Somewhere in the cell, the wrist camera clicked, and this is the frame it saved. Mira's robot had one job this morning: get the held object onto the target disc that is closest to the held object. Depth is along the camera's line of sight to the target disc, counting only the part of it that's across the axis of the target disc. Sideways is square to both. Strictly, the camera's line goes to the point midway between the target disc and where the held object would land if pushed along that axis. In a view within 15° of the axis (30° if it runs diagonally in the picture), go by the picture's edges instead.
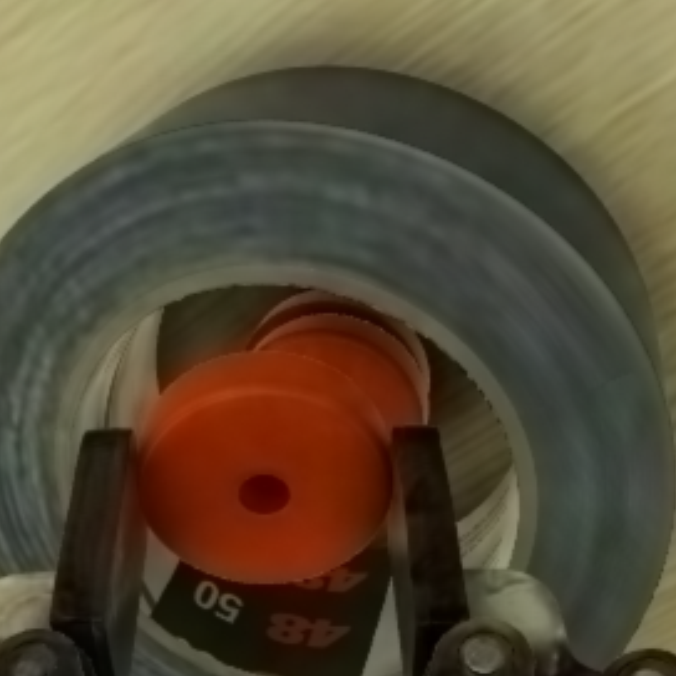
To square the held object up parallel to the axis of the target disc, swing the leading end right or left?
right

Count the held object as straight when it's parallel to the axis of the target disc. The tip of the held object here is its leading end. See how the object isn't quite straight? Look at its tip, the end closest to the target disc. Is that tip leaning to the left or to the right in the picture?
Left

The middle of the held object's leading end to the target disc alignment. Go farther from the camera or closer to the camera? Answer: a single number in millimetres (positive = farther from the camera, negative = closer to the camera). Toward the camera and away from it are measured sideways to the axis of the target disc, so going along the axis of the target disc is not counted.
13.0

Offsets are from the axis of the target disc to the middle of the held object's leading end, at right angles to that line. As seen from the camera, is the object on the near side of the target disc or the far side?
near

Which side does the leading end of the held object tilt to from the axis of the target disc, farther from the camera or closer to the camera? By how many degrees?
closer, 4°
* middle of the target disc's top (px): (323, 423)
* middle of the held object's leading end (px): (264, 451)
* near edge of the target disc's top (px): (364, 342)
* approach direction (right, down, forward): [0.22, -0.45, 0.87]
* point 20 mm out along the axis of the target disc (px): (300, 474)
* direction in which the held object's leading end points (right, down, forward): [-0.01, -0.60, 0.80]
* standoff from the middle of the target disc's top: 40.1 mm
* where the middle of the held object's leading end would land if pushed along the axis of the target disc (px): (318, 349)
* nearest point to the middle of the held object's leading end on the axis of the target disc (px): (272, 535)
